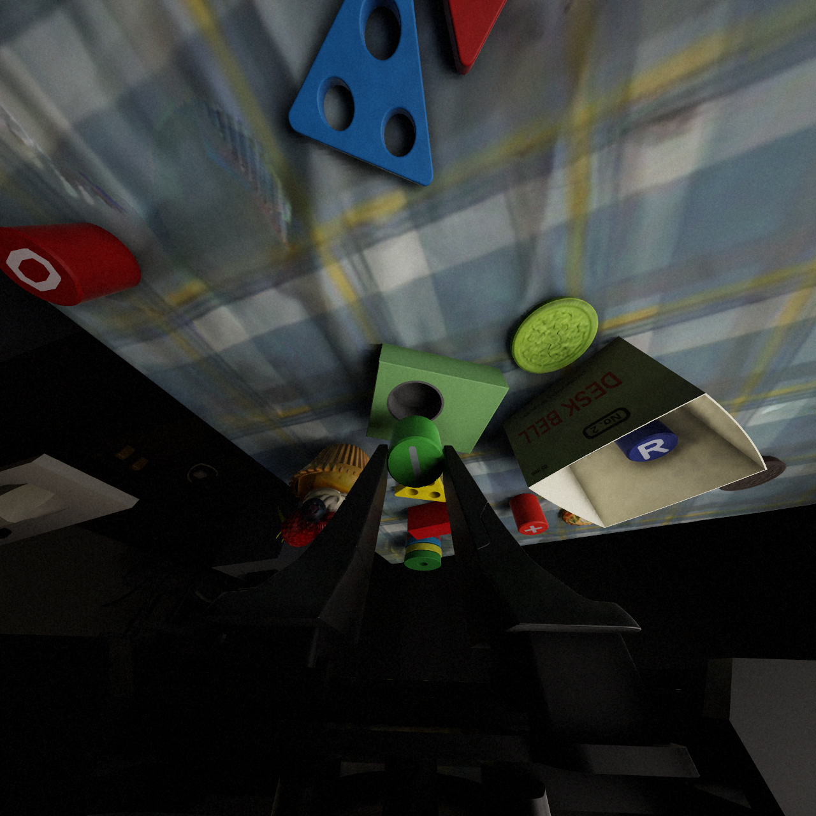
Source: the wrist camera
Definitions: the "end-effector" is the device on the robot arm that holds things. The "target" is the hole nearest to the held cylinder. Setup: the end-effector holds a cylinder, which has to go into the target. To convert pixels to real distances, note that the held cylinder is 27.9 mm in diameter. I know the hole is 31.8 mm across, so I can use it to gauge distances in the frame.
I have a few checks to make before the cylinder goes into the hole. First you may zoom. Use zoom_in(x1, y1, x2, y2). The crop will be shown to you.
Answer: zoom_in(340, 350, 530, 540)
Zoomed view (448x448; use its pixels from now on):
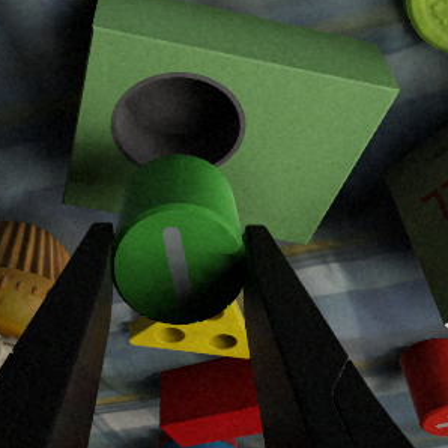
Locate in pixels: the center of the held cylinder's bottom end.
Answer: (177, 205)
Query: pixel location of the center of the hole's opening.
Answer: (178, 128)
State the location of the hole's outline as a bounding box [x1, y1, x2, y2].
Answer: [116, 77, 240, 173]
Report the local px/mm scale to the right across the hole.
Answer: 3.9
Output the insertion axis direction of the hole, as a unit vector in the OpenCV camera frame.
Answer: [0.02, -0.64, 0.77]
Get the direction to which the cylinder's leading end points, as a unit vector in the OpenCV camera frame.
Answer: [0.02, -0.31, 0.95]
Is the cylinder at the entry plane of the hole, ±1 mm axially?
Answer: no
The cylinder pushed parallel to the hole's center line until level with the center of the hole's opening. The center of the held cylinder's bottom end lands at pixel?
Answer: (177, 162)
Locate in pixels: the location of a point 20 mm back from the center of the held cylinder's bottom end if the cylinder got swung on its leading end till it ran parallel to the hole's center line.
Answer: (178, 271)
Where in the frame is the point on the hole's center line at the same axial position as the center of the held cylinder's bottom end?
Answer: (178, 170)
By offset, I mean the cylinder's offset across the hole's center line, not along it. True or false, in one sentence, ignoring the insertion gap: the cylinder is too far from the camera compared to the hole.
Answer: True, it is too far from the camera.
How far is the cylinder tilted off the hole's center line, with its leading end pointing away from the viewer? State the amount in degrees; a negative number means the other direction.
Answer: 22
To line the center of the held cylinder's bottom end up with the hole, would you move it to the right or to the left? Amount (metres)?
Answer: 0.000 m
